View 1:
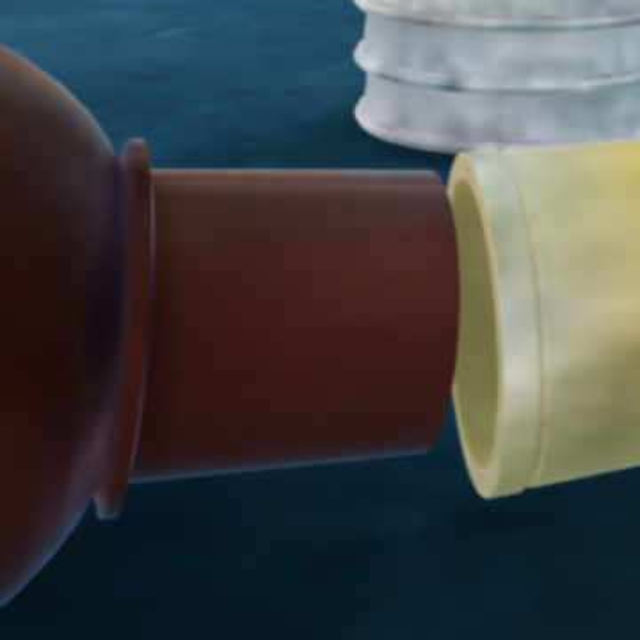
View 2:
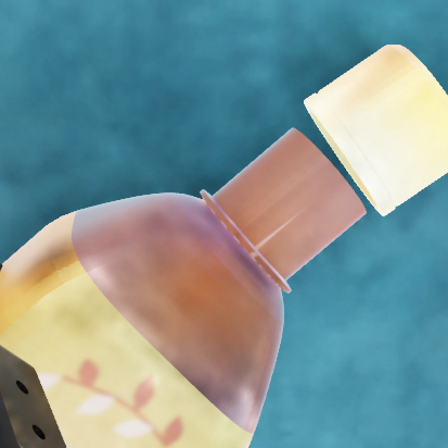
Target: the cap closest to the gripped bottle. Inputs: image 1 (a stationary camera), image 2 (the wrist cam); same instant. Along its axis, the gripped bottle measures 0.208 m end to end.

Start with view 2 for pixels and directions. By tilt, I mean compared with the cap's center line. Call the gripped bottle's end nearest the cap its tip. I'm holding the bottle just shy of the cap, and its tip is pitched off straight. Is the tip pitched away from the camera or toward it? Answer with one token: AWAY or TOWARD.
AWAY

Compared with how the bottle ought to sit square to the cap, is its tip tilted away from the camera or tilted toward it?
Away from the camera

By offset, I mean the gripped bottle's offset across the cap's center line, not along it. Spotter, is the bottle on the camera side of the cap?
Yes

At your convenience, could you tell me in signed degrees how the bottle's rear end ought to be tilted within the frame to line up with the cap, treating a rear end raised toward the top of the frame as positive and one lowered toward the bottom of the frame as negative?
+6.7°

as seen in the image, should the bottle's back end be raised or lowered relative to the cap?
it should be raised.

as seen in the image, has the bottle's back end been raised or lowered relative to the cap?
it's been lowered.
